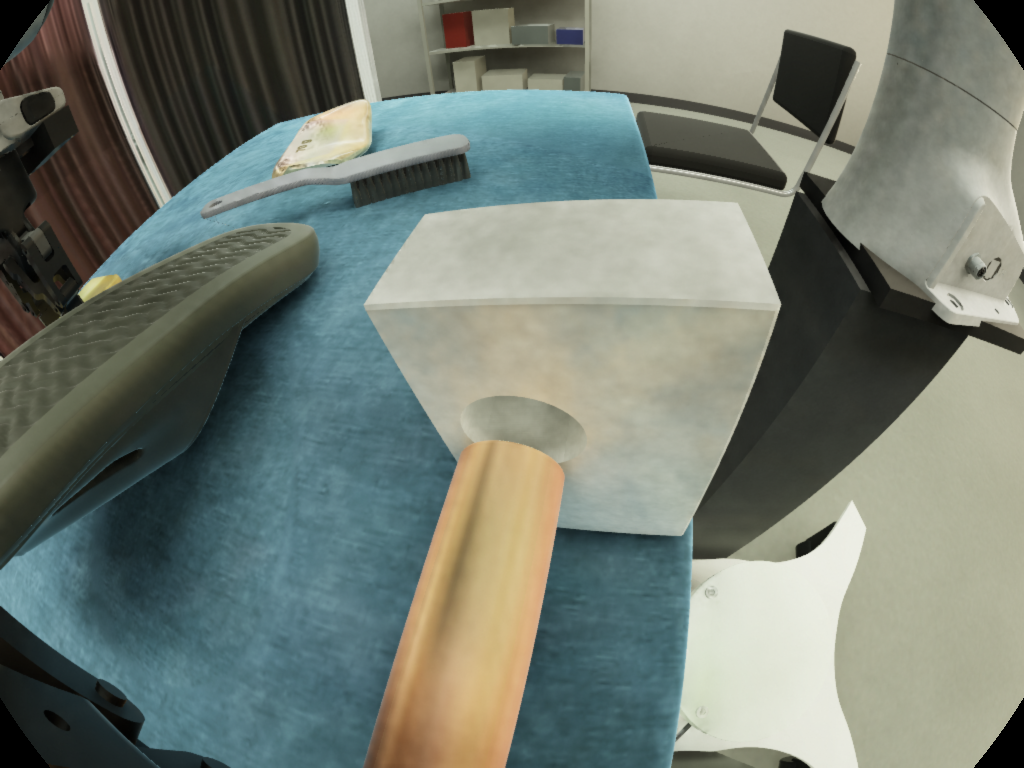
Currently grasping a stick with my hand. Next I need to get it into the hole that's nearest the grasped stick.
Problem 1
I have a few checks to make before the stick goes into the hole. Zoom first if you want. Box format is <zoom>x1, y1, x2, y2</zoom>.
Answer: <zoom>270, 208, 830, 768</zoom>
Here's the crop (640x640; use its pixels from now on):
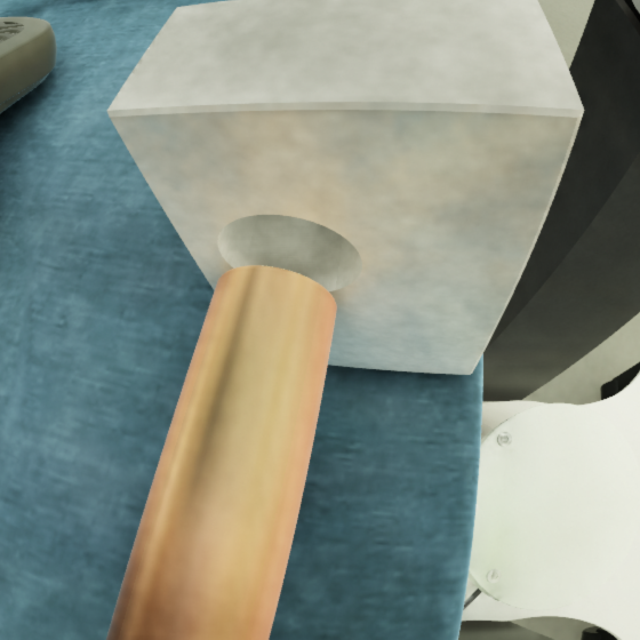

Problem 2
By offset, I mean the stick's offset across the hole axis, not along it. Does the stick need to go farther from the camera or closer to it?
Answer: Closer to the camera, by 14.8 mm.

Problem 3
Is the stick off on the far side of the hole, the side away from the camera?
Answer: Yes

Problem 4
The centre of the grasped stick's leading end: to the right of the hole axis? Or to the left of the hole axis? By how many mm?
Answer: Left, 0.6 mm

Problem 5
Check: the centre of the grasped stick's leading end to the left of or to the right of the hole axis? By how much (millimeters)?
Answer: Left, 0.6 mm

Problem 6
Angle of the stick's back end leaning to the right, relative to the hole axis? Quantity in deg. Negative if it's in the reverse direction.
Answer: -1

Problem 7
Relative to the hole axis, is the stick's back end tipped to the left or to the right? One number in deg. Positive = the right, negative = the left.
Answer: -1

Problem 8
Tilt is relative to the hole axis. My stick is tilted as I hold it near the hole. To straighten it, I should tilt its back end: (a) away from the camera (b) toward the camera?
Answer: a
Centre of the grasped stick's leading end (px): (276, 296)
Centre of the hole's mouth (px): (288, 258)
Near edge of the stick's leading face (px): (283, 266)
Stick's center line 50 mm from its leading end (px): (212, 549)
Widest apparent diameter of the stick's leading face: 122 px
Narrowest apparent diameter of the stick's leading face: 55 px
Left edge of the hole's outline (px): (217, 242)
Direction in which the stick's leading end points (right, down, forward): [0.21, -0.76, 0.61]

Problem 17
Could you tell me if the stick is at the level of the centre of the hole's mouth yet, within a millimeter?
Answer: Yes
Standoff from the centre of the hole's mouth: 0.8 mm
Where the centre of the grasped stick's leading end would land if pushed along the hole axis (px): (277, 293)
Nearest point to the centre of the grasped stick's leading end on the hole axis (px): (287, 262)
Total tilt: 2°
